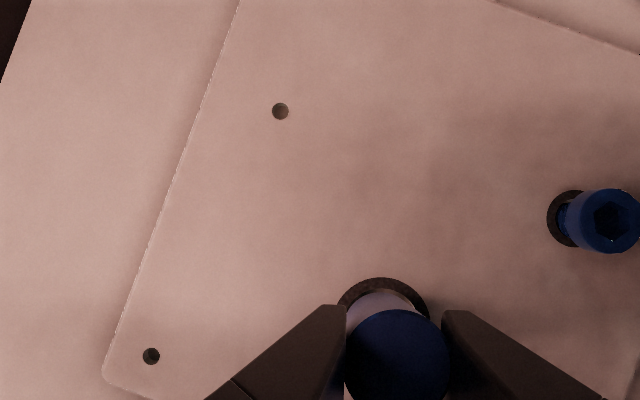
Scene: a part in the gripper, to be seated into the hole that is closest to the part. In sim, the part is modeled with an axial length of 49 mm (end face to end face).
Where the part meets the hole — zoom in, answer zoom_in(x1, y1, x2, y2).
zoom_in(260, 200, 460, 400)
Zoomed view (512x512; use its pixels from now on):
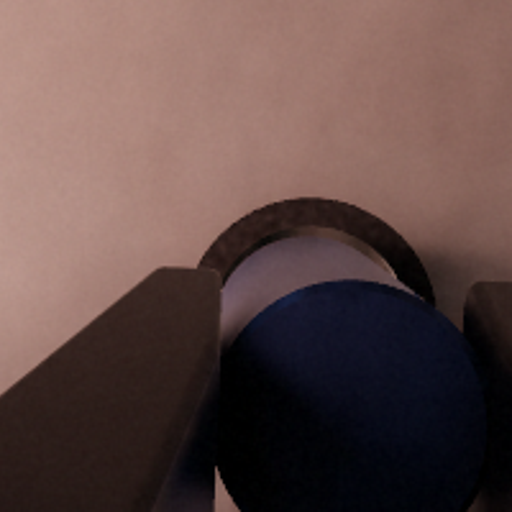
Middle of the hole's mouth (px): (310, 325)
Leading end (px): (307, 330)
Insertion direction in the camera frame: [0.01, 0.02, 1.00]
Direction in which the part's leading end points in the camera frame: [0.04, 0.09, 1.00]
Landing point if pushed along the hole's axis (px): (304, 324)
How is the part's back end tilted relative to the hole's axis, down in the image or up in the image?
Up
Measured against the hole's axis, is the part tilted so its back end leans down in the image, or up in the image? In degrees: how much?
4 degrees up
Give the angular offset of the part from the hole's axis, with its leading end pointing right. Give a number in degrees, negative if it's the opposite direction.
1
